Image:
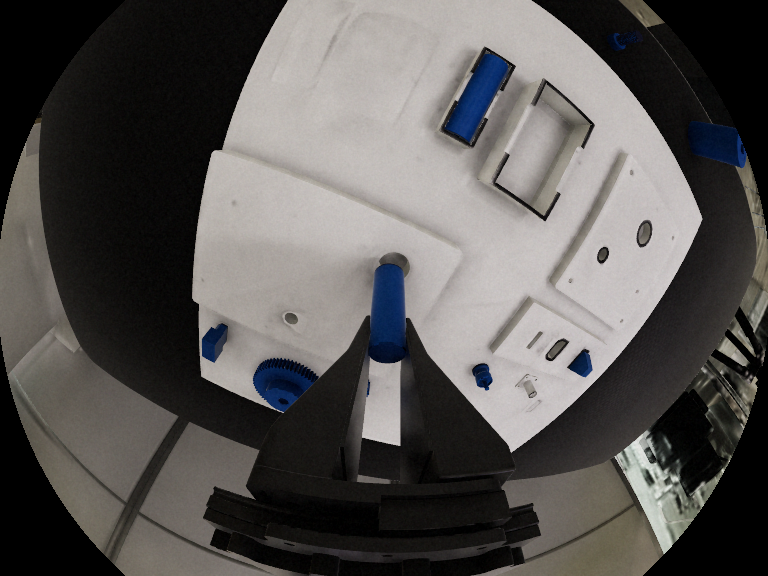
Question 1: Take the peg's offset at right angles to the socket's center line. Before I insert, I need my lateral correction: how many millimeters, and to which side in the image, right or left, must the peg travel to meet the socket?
2.6 mm, right
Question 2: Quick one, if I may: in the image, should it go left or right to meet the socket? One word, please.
right
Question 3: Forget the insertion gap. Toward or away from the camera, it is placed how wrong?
Too far away from the camera
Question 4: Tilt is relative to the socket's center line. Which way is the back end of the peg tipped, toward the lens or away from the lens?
Away from the lens
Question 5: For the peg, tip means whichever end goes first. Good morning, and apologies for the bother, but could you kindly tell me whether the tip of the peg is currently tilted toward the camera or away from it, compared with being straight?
Toward
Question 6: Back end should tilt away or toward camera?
toward
